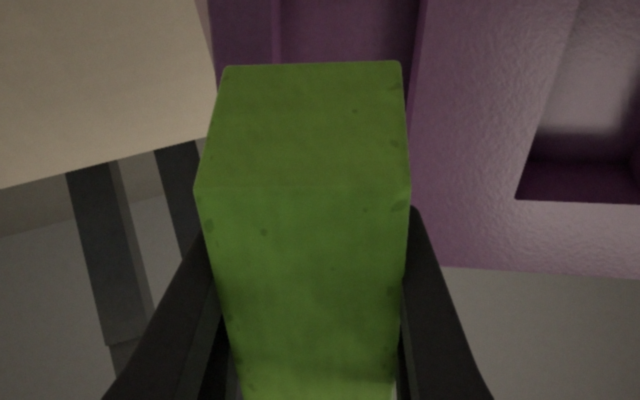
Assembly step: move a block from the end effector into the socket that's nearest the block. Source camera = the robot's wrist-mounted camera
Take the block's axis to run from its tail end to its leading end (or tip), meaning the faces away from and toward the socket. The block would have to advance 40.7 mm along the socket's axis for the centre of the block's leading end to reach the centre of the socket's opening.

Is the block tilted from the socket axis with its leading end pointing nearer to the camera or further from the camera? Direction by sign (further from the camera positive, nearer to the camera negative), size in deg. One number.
-3.0

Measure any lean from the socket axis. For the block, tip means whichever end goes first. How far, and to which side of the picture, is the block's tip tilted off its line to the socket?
2.0° to the left

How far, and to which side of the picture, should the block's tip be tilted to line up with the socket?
2.0° to the right

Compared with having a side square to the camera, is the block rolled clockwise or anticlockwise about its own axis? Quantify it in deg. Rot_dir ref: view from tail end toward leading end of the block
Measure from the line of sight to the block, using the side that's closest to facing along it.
5.2° anticlockwise

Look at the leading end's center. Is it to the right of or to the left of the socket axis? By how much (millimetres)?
2.9 mm left

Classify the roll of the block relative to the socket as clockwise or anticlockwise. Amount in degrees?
3.3° anticlockwise
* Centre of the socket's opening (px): [342, 82]
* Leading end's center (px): [317, 198]
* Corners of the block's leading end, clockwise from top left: [216, 60], [401, 57], [388, 295], [260, 294]
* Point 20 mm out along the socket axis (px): [338, 134]
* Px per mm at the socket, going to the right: 4.3
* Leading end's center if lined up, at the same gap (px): [332, 200]
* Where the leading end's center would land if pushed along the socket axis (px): [330, 81]
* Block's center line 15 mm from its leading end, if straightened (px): [310, 258]
